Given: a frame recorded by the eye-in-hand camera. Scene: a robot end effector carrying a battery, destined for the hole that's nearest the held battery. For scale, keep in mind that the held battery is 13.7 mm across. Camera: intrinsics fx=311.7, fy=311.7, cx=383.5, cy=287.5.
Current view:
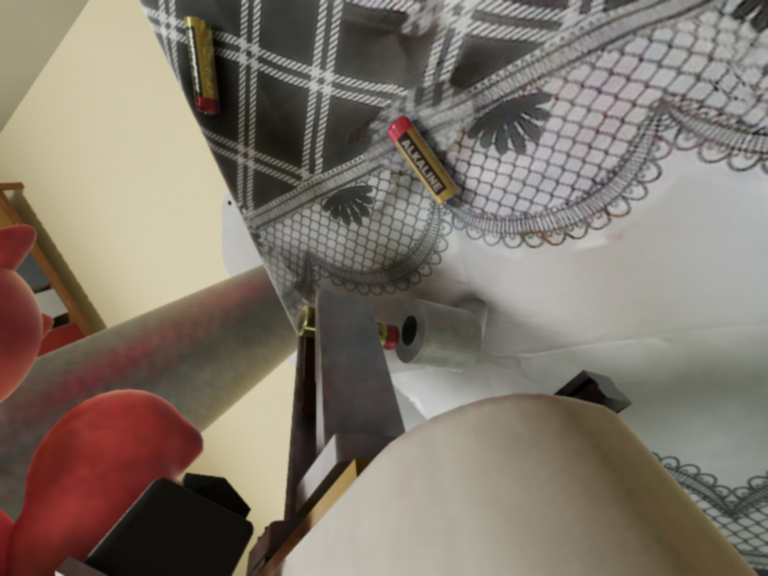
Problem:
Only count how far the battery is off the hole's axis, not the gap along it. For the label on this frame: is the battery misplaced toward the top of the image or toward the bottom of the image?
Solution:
Bottom
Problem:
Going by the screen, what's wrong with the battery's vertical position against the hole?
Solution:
It's low
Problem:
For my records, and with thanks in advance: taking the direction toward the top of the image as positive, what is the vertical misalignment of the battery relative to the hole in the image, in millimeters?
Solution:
-5.4 mm
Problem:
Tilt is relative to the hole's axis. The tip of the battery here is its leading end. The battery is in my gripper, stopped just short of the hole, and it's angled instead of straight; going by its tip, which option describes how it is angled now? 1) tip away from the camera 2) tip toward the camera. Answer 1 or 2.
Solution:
1
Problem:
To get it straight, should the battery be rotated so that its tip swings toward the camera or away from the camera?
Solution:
Toward the camera
